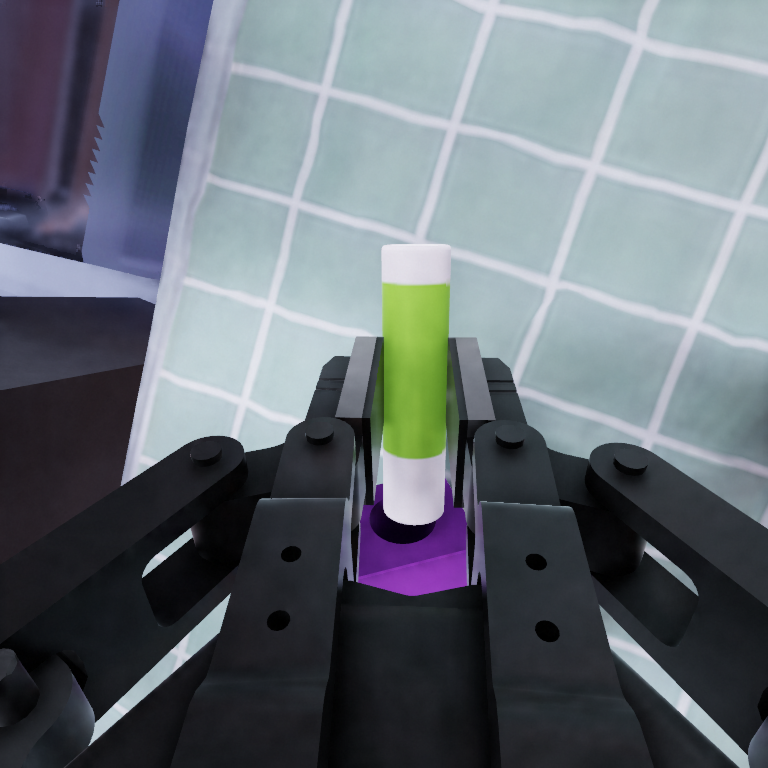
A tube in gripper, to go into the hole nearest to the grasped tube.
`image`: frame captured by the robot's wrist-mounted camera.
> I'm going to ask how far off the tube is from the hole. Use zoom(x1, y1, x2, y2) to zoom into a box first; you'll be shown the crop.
zoom(180, 290, 540, 650)
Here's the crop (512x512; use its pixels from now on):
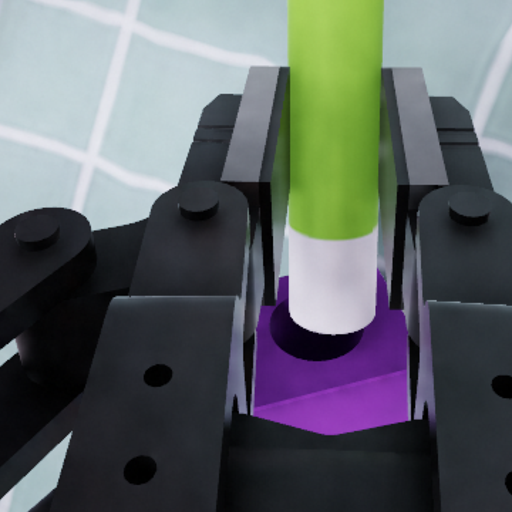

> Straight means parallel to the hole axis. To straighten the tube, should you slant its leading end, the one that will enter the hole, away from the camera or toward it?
away

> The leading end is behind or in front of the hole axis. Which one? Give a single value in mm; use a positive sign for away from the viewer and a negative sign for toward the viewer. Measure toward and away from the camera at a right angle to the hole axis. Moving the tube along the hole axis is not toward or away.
-0.5

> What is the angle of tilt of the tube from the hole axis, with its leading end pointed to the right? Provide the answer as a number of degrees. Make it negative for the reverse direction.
0

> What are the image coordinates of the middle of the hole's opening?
(316,324)

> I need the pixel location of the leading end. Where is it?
(332,313)

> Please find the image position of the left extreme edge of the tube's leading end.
(289,313)

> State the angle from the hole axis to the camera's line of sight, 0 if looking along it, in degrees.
44

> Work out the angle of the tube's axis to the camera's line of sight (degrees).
61

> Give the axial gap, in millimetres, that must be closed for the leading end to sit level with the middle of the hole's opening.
3.3 mm

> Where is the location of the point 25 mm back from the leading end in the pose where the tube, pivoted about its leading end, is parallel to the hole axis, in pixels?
(333,209)

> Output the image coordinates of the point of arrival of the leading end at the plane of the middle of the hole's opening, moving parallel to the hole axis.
(332,326)

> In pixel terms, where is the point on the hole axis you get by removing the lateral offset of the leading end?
(316,311)
